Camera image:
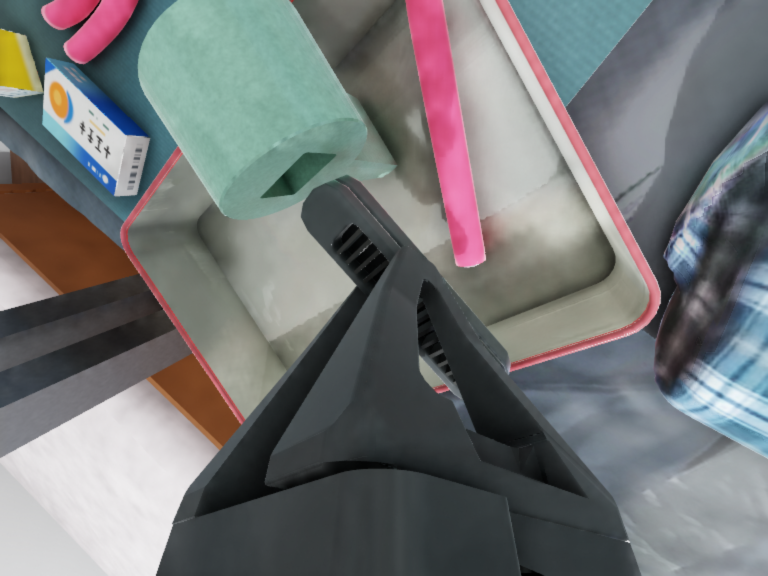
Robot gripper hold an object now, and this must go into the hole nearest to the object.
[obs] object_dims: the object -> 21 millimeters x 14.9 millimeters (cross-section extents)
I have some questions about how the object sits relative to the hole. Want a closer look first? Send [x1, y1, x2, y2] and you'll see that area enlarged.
[150, 0, 490, 340]
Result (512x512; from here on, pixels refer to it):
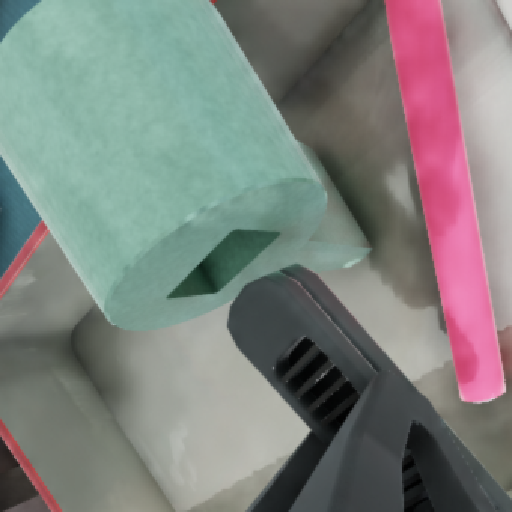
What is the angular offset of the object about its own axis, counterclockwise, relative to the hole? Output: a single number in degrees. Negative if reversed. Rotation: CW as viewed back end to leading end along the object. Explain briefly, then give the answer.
Across its leading end, its midline runs from [241, 307] to [271, 265]
Matched to the hole, that would run from [238, 308] to [274, 265]
So it's rolled about 8° counterclockwise
Answer: +8
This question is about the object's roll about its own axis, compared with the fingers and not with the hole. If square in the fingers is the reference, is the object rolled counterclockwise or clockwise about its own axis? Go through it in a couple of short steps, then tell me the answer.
Across its leading end, its midline runs from [241, 307] to [271, 265]
Square in the fingers, that would run from [239, 307] to [273, 265]
So it's rolled about 4° counterclockwise
Answer: counterclockwise
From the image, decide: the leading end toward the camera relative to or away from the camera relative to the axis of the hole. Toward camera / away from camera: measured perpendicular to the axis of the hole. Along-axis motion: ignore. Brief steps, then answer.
Leading end at [255, 287], hole at [224, 265]
Gap along the axis ≈ 9.4 mm
Pushed straight in, it lands at [233, 251]
Its miss has a component of 7.2 px toward the camera
Scale that way ≈ 1.57 px/mm
Offset = 7.2 / 1.57 = 4.6 mm
Answer: toward
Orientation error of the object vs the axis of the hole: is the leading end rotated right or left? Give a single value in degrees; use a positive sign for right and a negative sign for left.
-10
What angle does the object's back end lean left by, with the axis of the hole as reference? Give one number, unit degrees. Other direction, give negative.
-10
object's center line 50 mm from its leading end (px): [399, 450]
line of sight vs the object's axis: 75°
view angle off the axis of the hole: 71°
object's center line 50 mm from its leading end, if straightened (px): [370, 471]
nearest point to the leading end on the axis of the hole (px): [246, 299]
